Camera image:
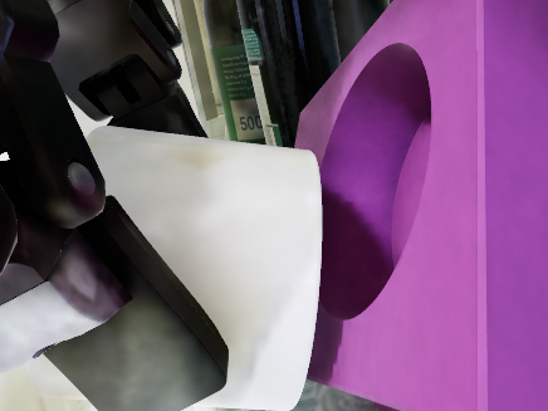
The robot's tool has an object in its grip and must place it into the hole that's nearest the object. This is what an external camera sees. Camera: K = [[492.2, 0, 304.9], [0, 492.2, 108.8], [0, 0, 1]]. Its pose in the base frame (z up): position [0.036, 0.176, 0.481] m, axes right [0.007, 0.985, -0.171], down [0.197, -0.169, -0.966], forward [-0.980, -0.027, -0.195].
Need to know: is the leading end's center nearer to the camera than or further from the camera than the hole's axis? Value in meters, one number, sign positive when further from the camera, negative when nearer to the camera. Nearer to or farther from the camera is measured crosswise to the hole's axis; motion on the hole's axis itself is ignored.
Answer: 0.0135
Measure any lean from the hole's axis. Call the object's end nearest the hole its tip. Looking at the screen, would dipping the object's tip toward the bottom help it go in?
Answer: Yes
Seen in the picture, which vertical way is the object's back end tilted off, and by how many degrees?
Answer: Down, 6.8°
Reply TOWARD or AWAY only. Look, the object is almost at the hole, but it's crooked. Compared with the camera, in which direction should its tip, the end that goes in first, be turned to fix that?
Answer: AWAY
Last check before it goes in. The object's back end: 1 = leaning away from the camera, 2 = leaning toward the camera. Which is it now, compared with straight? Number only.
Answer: 1
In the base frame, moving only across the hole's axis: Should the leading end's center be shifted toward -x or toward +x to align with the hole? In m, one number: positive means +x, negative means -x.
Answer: 0.0027
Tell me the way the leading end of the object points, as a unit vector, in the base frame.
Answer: [-0.08, 0.95, -0.31]
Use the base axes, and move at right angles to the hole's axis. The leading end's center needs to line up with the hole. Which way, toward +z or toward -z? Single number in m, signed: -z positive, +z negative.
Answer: -0.0242
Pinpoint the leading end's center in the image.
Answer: [300, 270]
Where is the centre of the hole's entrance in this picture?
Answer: [358, 174]
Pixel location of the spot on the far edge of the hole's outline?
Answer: [318, 176]
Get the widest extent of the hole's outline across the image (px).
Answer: 282 px
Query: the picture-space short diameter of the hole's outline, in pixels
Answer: 104 px
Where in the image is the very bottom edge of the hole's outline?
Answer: [330, 315]
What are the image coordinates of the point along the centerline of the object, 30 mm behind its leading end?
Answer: [172, 258]
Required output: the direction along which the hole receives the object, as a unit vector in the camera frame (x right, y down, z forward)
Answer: [0.94, 0.26, 0.22]
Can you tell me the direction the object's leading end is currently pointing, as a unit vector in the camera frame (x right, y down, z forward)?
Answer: [0.98, 0.13, 0.12]
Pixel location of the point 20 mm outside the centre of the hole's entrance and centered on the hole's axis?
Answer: [273, 152]
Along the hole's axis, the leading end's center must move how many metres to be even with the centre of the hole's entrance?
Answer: 0.0045 m
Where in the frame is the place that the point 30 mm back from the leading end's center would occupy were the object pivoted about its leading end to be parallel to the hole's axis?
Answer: [174, 244]
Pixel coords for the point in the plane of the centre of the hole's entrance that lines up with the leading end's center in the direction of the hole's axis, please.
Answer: [318, 274]
